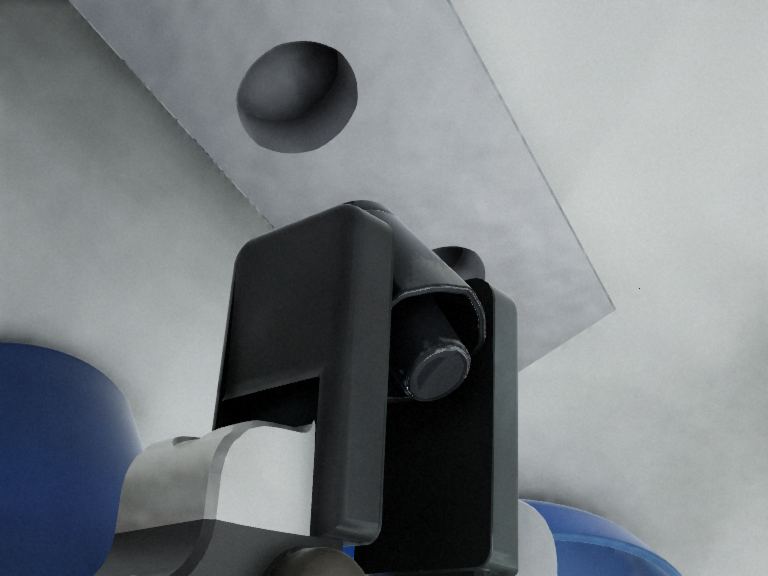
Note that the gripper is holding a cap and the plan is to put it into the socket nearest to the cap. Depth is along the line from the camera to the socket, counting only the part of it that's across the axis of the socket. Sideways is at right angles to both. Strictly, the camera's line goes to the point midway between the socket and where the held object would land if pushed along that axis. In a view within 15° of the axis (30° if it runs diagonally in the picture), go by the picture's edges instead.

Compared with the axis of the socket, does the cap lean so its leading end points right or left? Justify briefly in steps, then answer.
Leading end at [350, 244]
20 mm back along its center line: [409, 333]
If it were straight, that would be at [396, 339]
The difference has a component of 14.9 px right
At about 8.14 px/mm, that's 14.9 / 8.14 = 1.8 mm
Its tail end leans asin(1.8 / 20) = 5° that way, so its leading end points left
Answer: Left
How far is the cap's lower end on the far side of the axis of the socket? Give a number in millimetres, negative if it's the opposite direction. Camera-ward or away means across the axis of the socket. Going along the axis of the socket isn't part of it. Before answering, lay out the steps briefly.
Leading end at [350, 244], socket at [298, 99]
Gap along the axis ≈ 19.2 mm
Pushed straight in, it lands at [314, 172]
Its miss has a component of 72.5 px away from the camera
Scale that way ≈ 5.72 px/mm
Offset = 72.5 / 5.72 = 12.7 mm
Answer: 12.7
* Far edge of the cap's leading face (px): [368, 280]
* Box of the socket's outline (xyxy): [236, 41, 357, 153]
